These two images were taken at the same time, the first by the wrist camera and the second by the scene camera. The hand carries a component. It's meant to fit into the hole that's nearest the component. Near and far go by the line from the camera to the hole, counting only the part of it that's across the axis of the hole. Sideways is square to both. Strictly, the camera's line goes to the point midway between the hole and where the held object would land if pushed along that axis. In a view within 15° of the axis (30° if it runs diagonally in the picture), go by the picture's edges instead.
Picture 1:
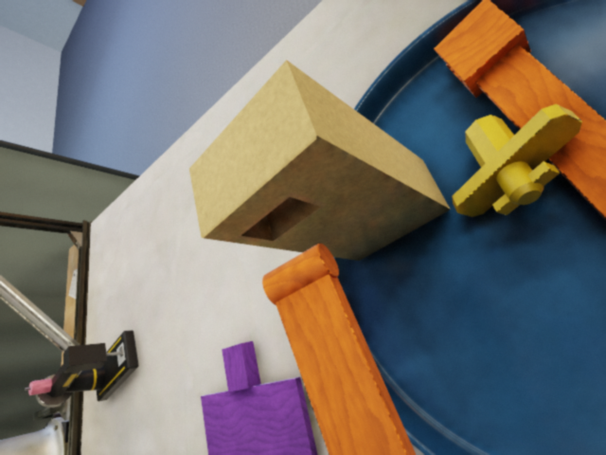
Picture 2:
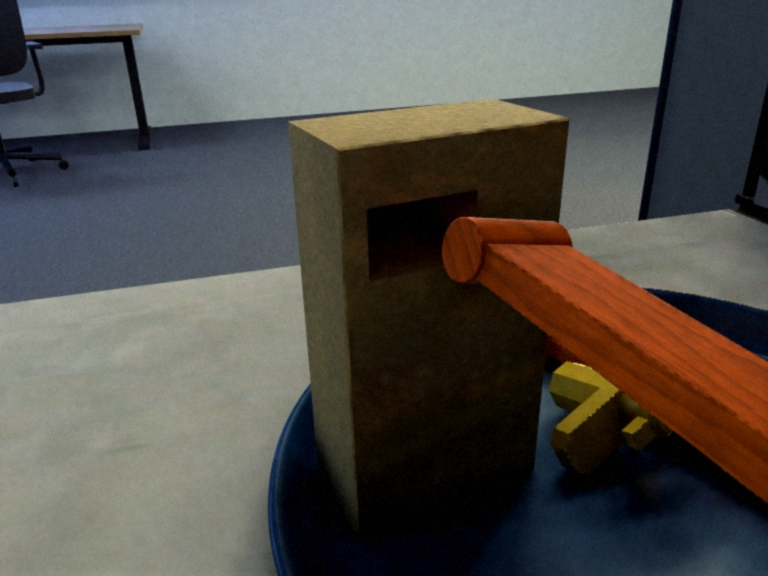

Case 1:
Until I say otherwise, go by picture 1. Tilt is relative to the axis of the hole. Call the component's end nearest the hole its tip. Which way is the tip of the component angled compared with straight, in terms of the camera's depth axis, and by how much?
Toward the camera, 2°

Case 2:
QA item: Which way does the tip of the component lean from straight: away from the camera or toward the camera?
The tip leans 2° toward the camera.

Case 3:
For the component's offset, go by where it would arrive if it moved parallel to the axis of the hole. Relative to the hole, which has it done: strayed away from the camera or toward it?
toward

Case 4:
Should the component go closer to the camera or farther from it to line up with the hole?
Farther

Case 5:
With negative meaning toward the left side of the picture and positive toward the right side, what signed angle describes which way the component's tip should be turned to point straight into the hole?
+5°

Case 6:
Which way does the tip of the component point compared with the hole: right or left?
Left

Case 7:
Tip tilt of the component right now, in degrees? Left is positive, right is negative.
+5°

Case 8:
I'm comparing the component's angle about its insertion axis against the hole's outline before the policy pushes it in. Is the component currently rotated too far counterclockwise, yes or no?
No.

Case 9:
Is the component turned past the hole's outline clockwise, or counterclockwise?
clockwise
